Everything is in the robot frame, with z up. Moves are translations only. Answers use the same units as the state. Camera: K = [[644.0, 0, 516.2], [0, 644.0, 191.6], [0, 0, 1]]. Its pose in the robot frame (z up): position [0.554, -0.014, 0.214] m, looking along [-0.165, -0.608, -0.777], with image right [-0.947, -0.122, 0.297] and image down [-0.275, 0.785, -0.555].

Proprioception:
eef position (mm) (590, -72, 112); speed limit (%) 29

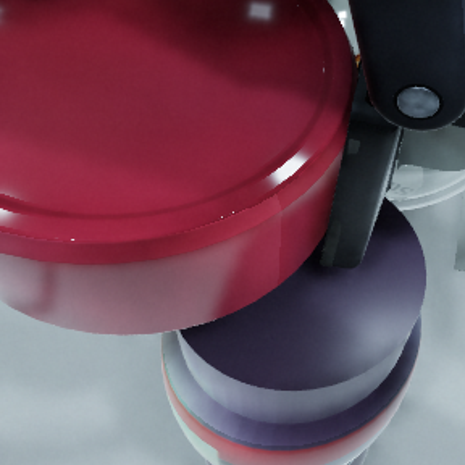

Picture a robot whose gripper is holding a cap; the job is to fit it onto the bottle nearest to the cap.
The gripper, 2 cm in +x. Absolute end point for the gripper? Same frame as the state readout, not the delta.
(610, -72, 112)
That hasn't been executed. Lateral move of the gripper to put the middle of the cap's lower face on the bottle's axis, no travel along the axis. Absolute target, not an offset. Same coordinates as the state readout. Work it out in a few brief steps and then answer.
Now at (590, -72, 112)
Move by (-23, 3, 0)
x: 590 - 23 = 567
y: -72 + 3 = -69
z: 112 + 0 = 112
=> (567, -69, 112)
